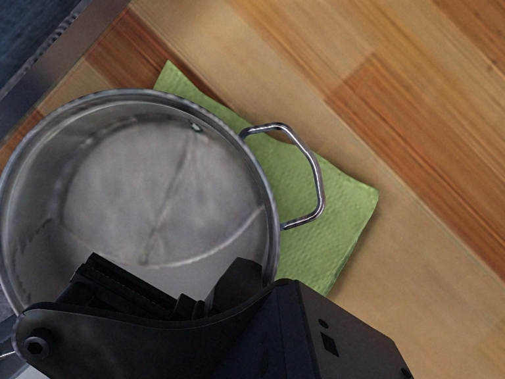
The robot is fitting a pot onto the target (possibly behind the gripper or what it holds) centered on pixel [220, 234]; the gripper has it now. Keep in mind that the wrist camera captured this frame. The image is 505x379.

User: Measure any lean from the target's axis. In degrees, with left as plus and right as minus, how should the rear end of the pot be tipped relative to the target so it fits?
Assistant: -2°
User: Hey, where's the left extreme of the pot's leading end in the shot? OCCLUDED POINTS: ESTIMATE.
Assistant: (56, 223)
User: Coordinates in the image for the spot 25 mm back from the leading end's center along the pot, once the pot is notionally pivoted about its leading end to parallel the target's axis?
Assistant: (138, 237)
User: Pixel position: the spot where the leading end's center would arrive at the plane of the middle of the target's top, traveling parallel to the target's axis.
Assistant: (166, 219)
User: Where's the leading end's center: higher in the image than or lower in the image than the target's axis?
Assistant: higher
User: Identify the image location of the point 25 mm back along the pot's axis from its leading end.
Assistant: (136, 236)
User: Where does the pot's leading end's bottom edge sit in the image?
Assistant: (160, 328)
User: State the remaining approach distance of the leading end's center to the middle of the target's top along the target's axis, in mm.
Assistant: Can't tell exactly when looking along the axis: probably 7 to 26 mm. A side view would settle it.
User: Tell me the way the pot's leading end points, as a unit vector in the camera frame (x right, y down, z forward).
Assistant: [0.08, -0.07, 0.99]
